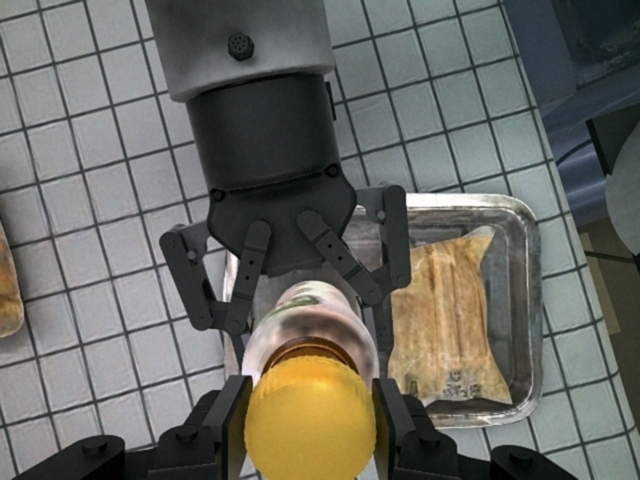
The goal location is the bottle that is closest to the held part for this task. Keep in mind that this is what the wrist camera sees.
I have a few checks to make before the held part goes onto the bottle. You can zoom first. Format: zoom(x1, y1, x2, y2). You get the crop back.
zoom(160, 250, 390, 480)
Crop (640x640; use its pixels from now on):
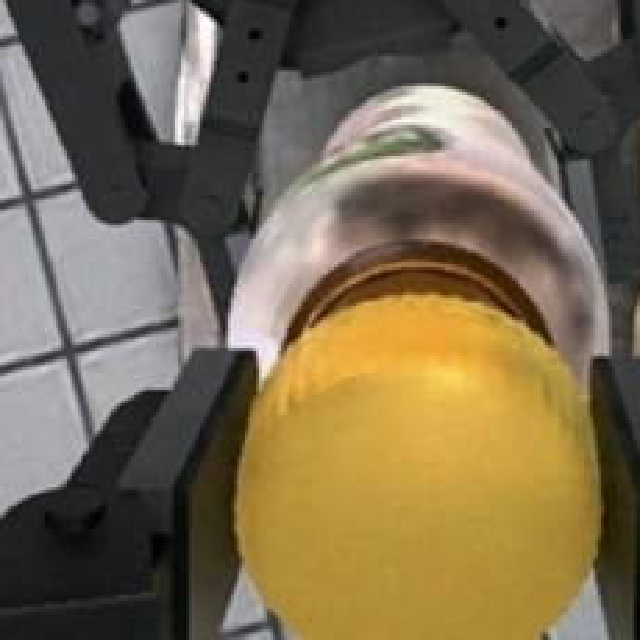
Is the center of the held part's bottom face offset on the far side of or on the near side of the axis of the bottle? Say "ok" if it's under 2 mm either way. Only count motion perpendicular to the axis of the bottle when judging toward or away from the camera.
near side
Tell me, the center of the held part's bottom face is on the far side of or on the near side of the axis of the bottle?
near side
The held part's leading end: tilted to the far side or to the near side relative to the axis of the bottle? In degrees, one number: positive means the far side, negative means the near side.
-16
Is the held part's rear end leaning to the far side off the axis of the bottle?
yes
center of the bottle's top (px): (416, 416)
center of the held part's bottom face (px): (420, 451)
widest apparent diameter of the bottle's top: 262 px
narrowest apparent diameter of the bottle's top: 253 px
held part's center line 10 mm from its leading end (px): (418, 507)
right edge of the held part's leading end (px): (595, 456)
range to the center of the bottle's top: 18.1 cm
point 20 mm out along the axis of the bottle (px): (414, 469)
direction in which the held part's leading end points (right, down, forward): [0.00, -0.24, 0.97]
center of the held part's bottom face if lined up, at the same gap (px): (413, 479)
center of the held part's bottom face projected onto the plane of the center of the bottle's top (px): (422, 392)
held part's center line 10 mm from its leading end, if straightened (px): (419, 482)
